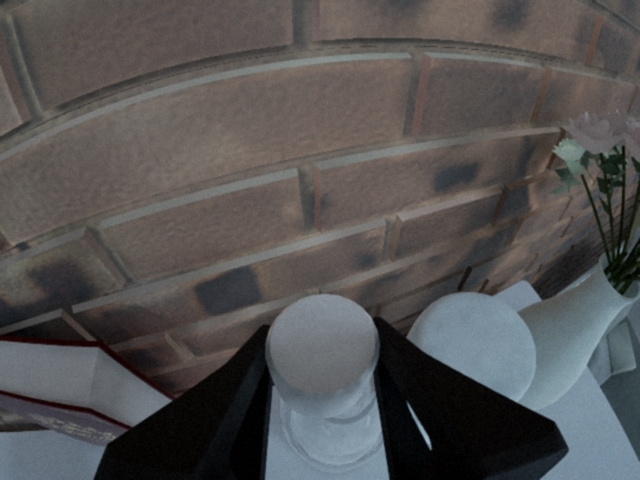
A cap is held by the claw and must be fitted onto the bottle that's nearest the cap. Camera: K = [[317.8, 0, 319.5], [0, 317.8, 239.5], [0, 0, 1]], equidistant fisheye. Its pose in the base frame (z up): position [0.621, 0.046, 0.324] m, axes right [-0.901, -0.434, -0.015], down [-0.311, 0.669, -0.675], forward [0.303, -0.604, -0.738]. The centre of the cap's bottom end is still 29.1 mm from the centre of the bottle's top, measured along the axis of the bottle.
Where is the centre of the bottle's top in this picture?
(346, 375)
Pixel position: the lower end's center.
(321, 371)
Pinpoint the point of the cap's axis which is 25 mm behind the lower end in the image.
(322, 346)
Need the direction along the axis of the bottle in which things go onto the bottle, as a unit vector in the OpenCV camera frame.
[0.01, 0.68, 0.74]
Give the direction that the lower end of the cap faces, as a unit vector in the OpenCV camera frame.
[0.00, 0.67, 0.74]
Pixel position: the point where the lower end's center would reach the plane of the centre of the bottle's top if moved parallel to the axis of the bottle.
(322, 390)
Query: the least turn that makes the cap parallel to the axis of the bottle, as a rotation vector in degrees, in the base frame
[0, 1, 0]
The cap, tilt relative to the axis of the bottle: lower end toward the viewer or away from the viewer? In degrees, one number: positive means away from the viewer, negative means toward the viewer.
0
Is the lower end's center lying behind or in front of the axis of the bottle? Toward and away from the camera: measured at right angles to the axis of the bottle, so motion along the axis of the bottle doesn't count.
in front
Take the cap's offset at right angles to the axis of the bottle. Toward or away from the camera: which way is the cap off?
Toward the camera
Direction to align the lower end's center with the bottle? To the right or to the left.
right
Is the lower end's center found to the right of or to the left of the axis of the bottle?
left
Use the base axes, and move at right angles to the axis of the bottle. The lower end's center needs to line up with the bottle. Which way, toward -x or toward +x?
-x
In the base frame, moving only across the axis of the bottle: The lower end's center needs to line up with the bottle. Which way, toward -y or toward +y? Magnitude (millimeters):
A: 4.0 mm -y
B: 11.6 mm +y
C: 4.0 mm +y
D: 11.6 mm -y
D
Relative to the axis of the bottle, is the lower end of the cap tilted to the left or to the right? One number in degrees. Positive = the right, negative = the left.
-1
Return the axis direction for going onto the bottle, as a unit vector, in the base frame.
[0.00, 0.00, -1.00]
